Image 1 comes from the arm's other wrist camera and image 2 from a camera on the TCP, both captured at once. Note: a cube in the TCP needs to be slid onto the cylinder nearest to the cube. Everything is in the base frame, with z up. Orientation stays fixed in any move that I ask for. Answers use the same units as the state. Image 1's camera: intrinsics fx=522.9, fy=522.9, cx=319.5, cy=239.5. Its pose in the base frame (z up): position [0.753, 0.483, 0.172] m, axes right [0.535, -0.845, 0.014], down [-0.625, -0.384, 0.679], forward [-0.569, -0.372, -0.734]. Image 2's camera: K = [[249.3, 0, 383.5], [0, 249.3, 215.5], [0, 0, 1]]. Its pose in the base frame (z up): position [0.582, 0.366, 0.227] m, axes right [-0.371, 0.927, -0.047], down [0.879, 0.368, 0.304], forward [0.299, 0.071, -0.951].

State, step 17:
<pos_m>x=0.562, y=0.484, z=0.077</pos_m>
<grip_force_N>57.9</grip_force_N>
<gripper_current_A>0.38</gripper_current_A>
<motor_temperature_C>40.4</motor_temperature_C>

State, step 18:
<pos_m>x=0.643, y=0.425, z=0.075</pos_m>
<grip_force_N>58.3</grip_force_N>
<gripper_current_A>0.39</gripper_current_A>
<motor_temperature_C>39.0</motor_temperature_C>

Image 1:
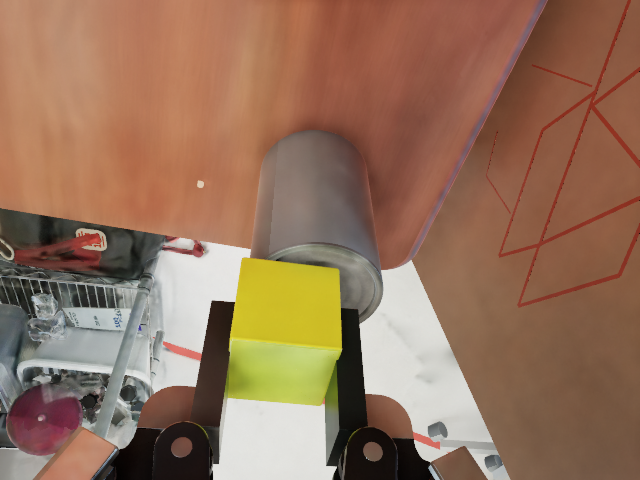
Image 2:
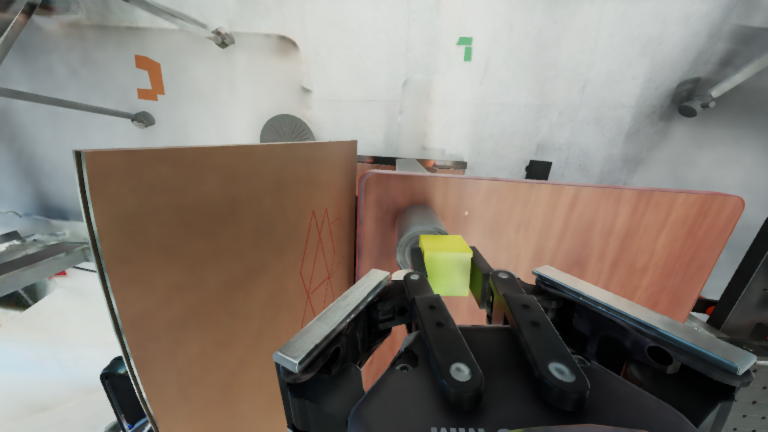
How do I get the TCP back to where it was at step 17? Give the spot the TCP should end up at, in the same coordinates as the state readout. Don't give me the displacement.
x=0.562, y=0.484, z=0.077

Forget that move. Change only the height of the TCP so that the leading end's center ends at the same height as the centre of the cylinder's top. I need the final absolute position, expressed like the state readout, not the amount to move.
x=0.643, y=0.425, z=0.074
